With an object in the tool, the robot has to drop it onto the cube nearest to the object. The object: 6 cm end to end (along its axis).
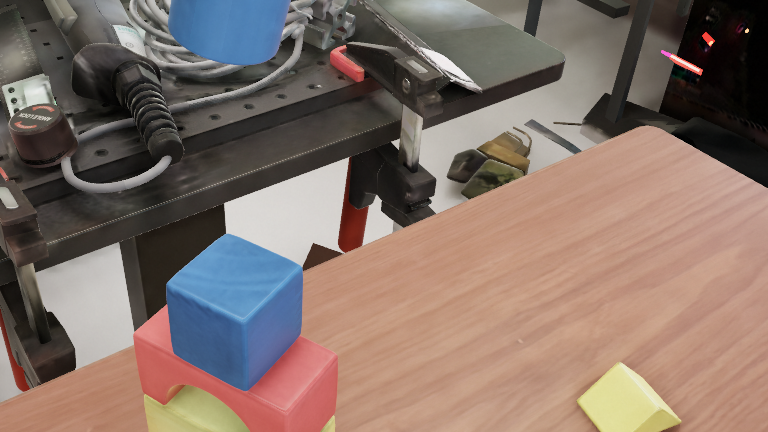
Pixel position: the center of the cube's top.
(235, 273)

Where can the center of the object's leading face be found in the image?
(223, 36)

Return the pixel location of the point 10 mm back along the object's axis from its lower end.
(230, 3)

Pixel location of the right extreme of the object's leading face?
(278, 46)

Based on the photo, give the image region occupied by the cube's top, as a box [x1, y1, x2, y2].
[161, 229, 305, 323]

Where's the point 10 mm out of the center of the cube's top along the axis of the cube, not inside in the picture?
(233, 246)

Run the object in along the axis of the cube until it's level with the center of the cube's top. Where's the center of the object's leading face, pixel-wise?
(232, 220)

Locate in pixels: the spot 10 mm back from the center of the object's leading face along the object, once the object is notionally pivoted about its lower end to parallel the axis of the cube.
(221, 1)

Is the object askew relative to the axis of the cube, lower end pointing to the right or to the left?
Left

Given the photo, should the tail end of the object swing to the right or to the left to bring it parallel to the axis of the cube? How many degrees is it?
Left, 12°

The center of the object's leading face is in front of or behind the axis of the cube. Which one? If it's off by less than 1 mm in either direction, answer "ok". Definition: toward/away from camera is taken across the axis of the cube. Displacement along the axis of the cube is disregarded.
Behind

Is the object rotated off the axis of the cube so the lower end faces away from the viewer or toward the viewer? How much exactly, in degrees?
Away, 3°
